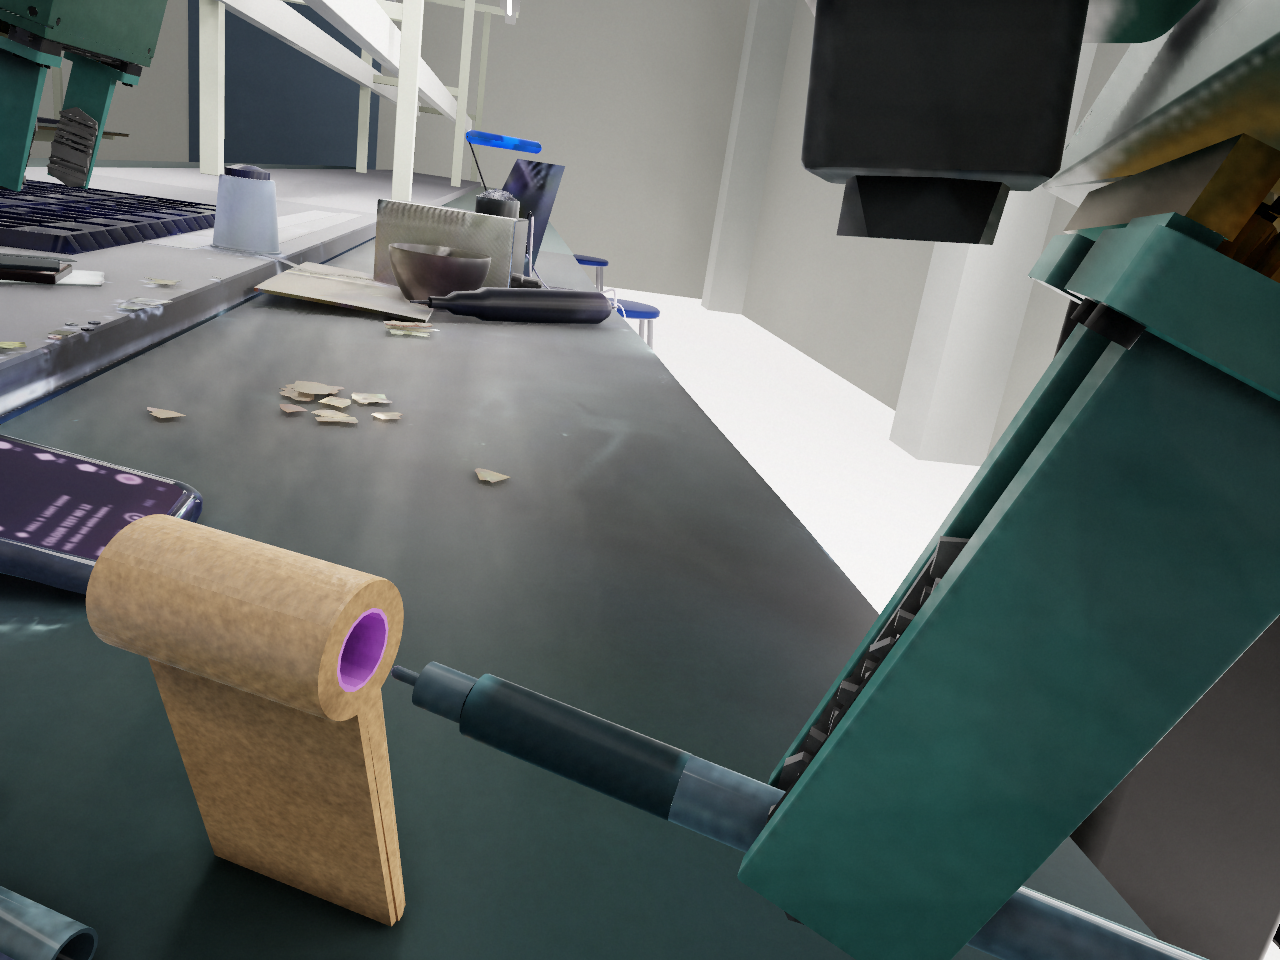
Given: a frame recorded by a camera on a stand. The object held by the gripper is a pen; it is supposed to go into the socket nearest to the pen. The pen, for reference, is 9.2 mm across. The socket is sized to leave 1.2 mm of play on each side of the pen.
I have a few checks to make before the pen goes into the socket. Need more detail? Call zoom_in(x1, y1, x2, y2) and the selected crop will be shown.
zoom_in(240, 530, 580, 870)
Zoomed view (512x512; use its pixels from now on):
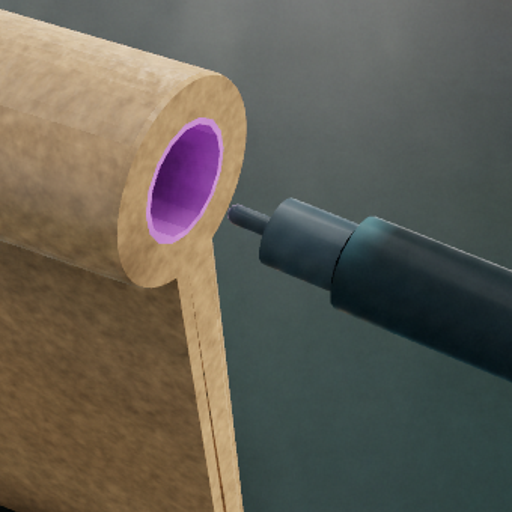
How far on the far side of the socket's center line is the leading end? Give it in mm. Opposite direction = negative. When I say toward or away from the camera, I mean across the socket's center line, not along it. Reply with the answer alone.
-1.5
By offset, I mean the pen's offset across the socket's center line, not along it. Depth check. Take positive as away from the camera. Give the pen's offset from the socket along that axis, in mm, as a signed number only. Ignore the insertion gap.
-1.5
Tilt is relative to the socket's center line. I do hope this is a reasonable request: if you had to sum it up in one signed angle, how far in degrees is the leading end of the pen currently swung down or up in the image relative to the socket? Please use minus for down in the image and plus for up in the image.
+4°
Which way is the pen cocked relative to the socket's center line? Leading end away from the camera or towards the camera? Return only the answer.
towards
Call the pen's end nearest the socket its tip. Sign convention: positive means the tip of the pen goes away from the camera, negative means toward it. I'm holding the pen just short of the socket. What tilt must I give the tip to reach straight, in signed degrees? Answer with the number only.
3
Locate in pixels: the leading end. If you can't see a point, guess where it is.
(228, 211)
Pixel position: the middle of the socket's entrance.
(186, 180)
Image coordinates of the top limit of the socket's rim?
(207, 124)
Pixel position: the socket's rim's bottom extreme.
(164, 237)
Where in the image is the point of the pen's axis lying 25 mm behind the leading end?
(459, 304)
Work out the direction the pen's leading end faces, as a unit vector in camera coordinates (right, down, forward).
[-0.92, -0.30, 0.23]
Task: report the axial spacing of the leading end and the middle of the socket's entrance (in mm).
6.3 mm
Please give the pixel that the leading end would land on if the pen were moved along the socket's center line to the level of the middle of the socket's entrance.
(173, 193)
